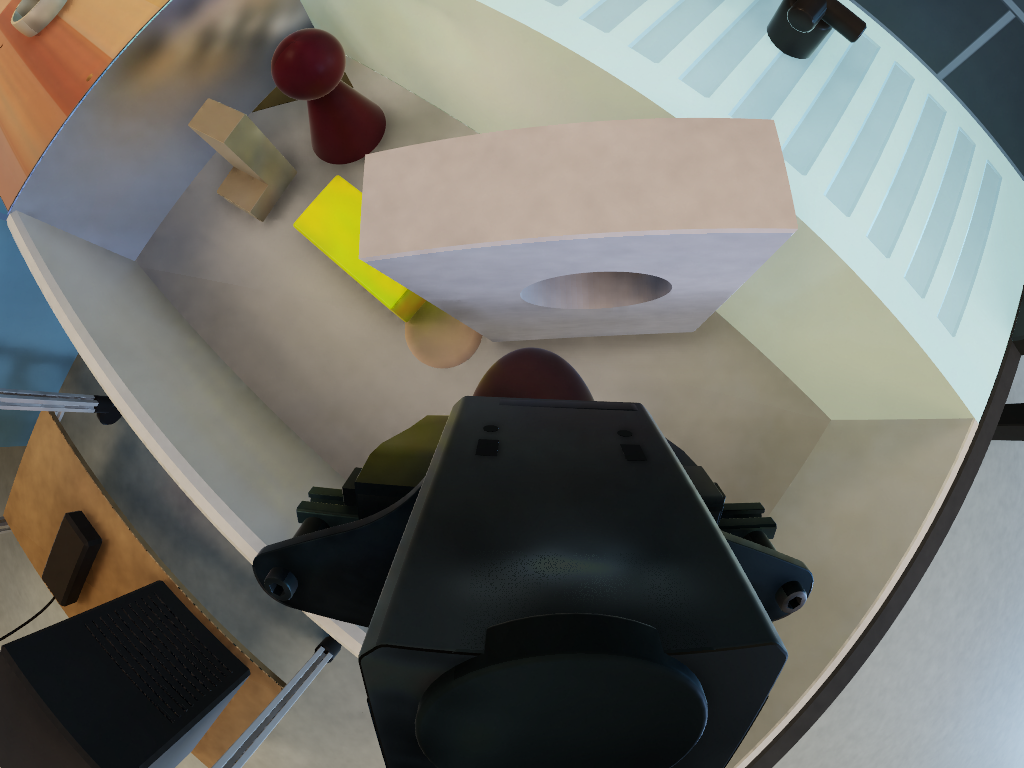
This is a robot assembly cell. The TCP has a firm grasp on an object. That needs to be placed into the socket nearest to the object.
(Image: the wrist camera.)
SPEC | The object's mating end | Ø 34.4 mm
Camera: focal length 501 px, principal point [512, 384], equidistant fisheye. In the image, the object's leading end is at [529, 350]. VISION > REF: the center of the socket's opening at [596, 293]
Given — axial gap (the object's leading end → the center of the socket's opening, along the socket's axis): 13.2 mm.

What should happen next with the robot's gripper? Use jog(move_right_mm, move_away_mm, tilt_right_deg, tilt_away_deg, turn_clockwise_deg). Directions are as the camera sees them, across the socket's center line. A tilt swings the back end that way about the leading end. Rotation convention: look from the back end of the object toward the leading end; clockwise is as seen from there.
jog(18.8, -10.6, -1, 15, 0)
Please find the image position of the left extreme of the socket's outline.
[520, 296]
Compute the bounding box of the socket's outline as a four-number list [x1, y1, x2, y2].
[520, 271, 671, 309]
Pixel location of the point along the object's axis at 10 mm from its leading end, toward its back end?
[531, 384]
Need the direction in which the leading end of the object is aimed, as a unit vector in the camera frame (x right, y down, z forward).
[-0.02, -0.95, 0.32]
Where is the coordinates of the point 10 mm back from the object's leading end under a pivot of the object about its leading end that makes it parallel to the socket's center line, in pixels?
[530, 386]
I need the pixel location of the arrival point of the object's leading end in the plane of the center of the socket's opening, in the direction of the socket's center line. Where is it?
[528, 304]
